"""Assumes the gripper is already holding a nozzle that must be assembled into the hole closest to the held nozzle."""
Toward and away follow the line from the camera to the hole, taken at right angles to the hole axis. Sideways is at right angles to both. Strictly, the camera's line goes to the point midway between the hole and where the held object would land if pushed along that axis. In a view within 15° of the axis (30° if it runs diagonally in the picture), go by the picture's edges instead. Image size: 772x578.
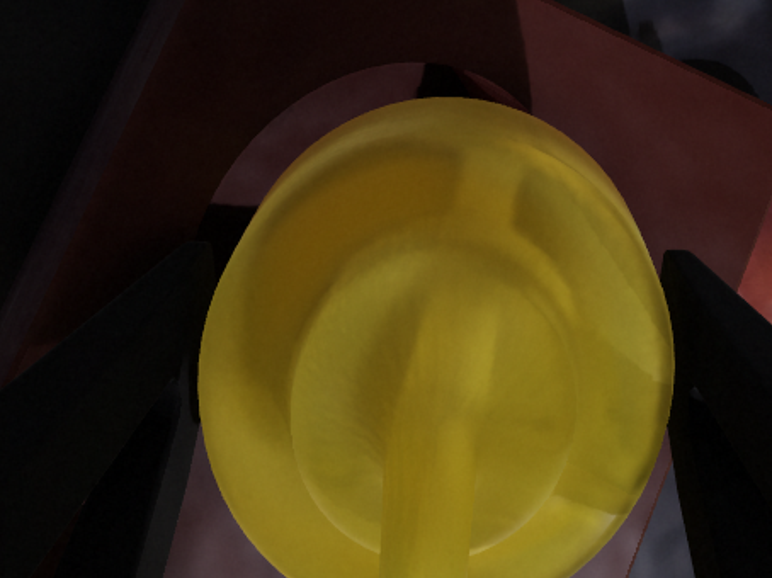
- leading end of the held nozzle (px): (439, 312)
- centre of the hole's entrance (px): (393, 269)
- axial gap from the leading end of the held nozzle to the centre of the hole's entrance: 12.0 mm
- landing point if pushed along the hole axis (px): (409, 271)
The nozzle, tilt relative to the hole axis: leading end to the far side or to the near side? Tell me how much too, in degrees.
14° to the far side
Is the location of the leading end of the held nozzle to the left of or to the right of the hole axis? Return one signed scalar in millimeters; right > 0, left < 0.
1.6
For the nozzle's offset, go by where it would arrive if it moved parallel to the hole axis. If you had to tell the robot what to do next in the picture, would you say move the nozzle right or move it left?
I'd say move it left.
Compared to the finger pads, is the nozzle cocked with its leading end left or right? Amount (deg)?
1° right
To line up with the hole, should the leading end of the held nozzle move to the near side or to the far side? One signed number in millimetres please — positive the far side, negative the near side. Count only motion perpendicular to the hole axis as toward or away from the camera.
-1.8
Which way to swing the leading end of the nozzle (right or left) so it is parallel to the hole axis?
left
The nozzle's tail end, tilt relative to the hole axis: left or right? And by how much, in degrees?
17° left
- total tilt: 22°
